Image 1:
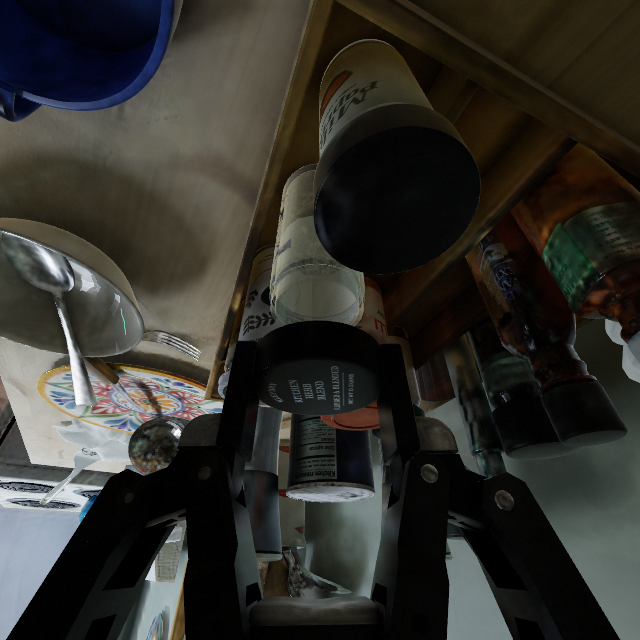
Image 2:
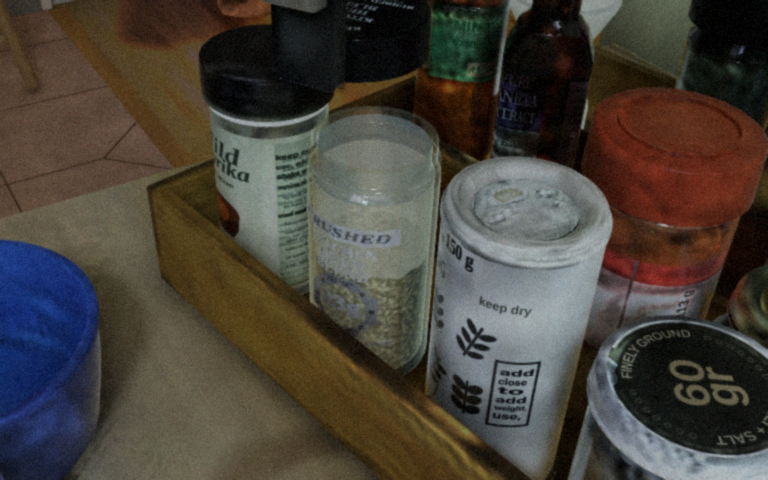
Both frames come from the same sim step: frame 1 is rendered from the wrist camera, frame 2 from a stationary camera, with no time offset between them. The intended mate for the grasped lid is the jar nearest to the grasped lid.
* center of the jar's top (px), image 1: [317, 311]
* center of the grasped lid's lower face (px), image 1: [318, 358]
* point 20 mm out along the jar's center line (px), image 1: [316, 347]
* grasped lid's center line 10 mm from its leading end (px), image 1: [318, 381]
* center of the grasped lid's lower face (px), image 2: [353, 47]
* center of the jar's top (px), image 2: [375, 137]
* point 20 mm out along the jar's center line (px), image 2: [376, 84]
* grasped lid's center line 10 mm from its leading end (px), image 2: [354, 18]
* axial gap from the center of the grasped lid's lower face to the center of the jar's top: 31 mm
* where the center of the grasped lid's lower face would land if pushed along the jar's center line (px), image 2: [352, 130]
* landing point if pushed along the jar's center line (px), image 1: [318, 299]

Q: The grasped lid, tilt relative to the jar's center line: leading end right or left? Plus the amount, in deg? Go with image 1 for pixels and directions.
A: 0°

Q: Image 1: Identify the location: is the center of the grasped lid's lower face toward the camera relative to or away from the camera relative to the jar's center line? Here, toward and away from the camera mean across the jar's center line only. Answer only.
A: toward

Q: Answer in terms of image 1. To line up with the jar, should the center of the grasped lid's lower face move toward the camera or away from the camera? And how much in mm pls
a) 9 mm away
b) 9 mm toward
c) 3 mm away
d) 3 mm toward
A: a
